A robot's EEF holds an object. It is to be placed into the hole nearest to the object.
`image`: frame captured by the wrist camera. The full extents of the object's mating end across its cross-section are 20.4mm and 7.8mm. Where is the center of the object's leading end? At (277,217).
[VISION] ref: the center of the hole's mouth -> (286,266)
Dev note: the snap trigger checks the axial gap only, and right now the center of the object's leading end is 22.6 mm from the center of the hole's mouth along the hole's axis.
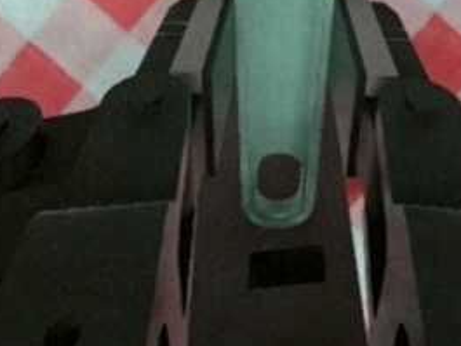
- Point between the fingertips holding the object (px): (283,29)
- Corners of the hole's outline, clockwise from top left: (249,252), (323,244), (326,281), (246,290)
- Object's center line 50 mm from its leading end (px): (282,74)
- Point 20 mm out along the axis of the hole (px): (276,221)
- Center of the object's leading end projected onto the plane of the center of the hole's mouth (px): (288,268)

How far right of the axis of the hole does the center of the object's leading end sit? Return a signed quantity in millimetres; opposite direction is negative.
1

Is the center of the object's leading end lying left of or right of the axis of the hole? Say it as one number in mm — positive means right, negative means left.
1

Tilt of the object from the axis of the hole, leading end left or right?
Left

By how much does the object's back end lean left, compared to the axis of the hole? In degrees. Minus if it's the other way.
-10

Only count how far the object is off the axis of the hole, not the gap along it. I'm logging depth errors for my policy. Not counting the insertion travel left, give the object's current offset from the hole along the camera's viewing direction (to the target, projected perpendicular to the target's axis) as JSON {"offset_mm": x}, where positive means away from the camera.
{"offset_mm": -1}

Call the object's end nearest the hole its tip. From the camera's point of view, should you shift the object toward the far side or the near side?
The far side
